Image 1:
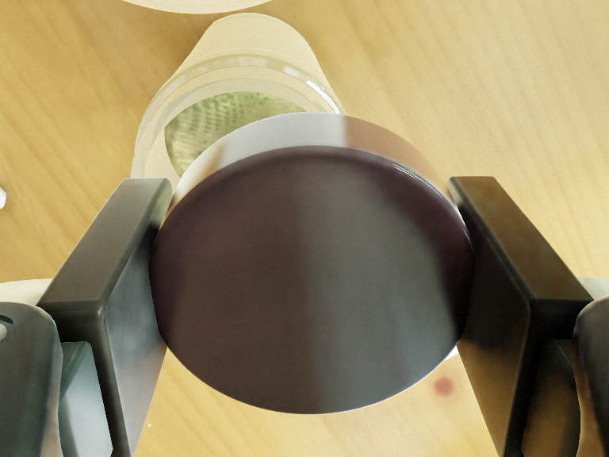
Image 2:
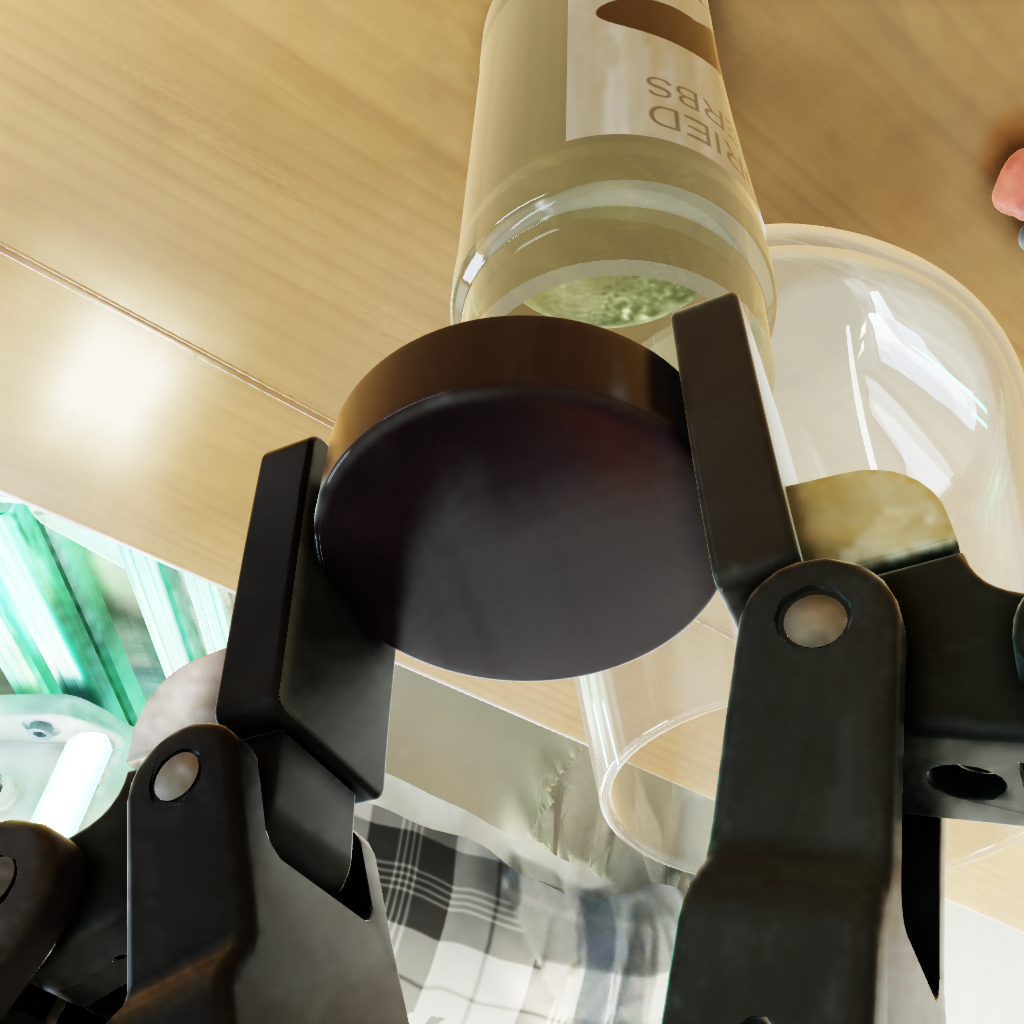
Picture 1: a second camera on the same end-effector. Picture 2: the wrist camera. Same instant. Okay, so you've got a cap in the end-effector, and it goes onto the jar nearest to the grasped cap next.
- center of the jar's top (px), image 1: (247, 193)
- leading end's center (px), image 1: (311, 252)
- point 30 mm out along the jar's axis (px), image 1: (243, 284)
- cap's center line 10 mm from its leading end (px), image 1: (312, 292)
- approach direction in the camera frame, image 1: [-0.07, -0.43, 0.90]
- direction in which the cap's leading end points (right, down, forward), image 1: [-0.01, -0.51, 0.86]
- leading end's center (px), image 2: (524, 479)
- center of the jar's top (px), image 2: (613, 390)
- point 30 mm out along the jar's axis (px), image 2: (619, 590)
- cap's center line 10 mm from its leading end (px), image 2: (523, 542)
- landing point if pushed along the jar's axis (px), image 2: (528, 389)
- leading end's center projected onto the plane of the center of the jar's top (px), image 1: (303, 212)

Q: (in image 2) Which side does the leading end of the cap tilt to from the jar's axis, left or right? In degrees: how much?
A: left, 1 degree

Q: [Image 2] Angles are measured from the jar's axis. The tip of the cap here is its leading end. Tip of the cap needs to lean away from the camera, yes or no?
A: No
